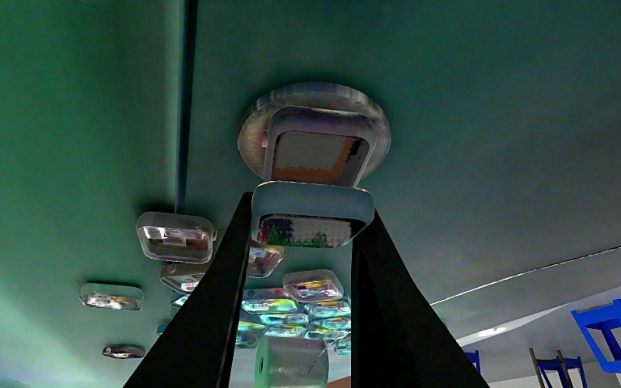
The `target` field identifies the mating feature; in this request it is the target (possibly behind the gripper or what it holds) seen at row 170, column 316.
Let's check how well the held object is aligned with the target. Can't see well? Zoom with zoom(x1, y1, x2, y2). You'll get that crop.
zoom(200, 60, 410, 270)
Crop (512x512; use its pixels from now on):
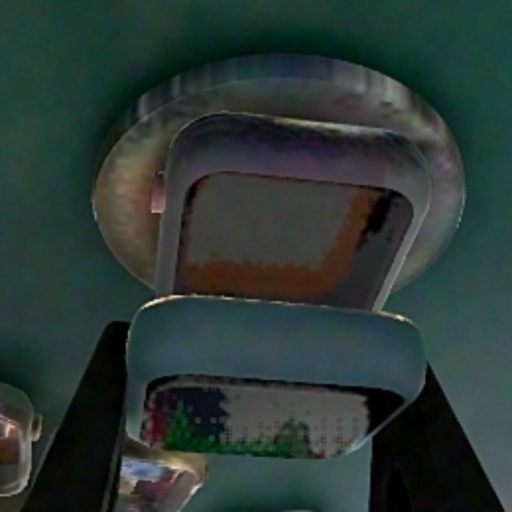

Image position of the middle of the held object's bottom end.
[261, 360]

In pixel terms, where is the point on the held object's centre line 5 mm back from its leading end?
[260, 395]

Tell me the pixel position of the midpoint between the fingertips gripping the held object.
[262, 355]

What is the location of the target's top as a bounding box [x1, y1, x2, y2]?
[163, 171, 418, 345]

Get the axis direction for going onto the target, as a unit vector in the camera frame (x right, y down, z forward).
[-0.01, -0.84, 0.55]

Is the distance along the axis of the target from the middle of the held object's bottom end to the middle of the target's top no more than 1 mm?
No

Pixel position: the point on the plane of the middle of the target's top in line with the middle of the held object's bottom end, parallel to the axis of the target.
[261, 271]

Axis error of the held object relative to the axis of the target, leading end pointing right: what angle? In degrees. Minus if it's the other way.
2

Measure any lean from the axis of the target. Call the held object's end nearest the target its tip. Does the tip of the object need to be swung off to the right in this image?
No.

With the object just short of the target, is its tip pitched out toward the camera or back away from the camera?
Out toward the camera

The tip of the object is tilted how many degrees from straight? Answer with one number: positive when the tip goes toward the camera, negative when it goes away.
+12°

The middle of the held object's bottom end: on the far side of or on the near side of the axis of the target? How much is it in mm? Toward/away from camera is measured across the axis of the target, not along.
Far side, 0.2 mm

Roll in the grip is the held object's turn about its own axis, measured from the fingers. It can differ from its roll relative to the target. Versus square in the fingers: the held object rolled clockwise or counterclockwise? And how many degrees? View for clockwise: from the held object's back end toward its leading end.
Clockwise, 1°

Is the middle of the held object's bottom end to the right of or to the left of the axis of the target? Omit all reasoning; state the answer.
Left
